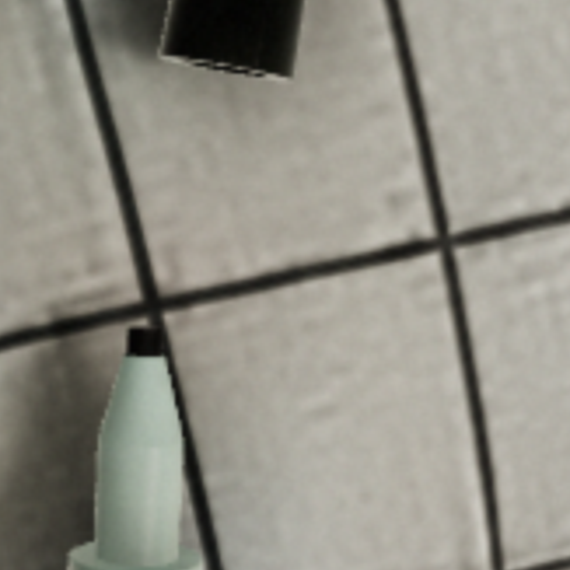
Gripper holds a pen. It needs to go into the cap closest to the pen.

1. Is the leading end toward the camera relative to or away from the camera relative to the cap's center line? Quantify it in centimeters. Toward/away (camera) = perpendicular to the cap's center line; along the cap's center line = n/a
Hard to tell from this view: probably between 1.90 cm toward and 0.80 cm away. I'd look again from closer, or from another side.

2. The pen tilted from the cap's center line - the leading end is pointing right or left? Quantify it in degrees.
left, 8 degrees

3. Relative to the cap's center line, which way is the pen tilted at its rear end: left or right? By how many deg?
right, 8 degrees
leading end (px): (144, 327)
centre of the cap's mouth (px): (226, 69)
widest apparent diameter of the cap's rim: 89 px
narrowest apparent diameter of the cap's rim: 5 px
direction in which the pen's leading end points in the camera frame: [0.04, -0.99, -0.16]
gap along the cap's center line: 3.10 cm
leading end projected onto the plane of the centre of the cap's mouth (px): (191, 61)
